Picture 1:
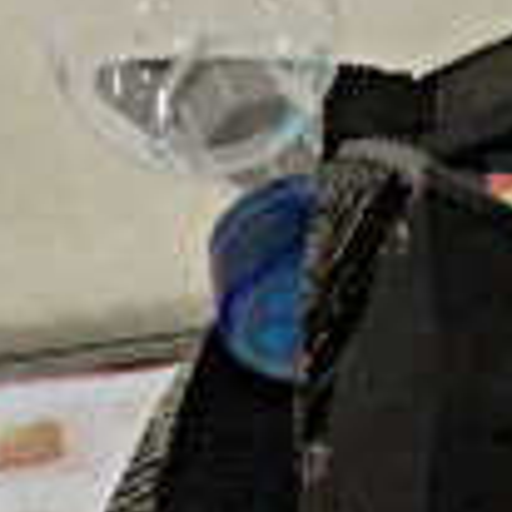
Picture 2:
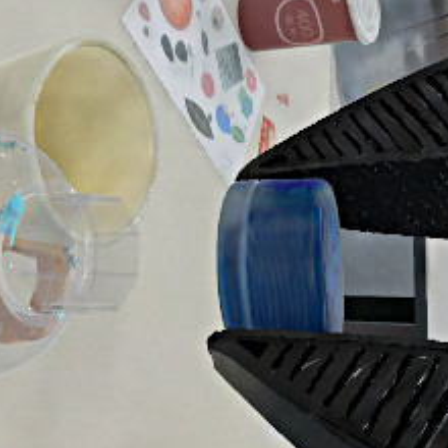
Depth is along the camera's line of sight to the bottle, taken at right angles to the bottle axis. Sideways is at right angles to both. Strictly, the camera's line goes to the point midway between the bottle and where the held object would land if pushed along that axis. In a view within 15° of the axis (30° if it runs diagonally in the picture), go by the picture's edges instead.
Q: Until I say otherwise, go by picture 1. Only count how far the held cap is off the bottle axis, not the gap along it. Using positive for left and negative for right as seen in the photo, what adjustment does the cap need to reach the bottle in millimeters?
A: -2.1 mm

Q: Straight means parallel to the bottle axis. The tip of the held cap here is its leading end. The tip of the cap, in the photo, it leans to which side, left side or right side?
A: right

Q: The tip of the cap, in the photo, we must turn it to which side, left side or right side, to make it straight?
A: left

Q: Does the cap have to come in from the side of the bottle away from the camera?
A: No

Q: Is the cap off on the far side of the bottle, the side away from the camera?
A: No
